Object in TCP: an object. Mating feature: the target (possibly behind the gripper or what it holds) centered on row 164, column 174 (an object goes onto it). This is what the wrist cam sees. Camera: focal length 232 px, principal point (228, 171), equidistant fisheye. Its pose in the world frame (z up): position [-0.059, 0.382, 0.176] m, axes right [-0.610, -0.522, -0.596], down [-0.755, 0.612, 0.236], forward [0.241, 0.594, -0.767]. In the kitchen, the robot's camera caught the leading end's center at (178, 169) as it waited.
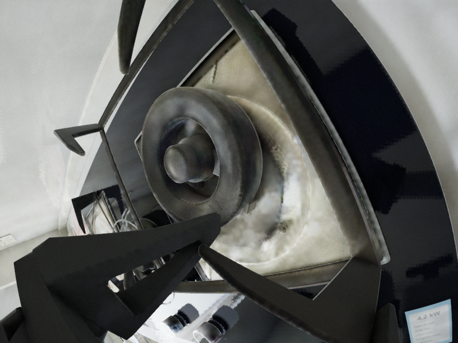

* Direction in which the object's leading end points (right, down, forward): [0.58, -0.23, 0.78]
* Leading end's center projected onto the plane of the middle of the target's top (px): (182, 168)
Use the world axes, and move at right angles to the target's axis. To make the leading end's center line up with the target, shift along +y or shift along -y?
+y
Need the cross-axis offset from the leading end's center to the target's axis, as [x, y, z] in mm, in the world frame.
[8.1, 5.3, 0.0]
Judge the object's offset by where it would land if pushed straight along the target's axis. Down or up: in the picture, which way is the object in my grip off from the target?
down
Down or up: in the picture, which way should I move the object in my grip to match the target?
up
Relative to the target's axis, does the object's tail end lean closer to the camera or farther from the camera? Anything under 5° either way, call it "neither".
neither
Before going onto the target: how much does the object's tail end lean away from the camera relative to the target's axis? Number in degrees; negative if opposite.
-1
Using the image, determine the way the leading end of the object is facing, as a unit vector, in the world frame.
[0.00, 0.02, -1.00]
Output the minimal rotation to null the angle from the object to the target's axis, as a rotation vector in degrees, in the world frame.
[-1, 0, 0]
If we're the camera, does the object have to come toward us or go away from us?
away from us
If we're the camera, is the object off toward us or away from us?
toward us
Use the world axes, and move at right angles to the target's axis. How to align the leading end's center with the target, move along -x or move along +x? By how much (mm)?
+x, 8.1 mm
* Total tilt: 1°
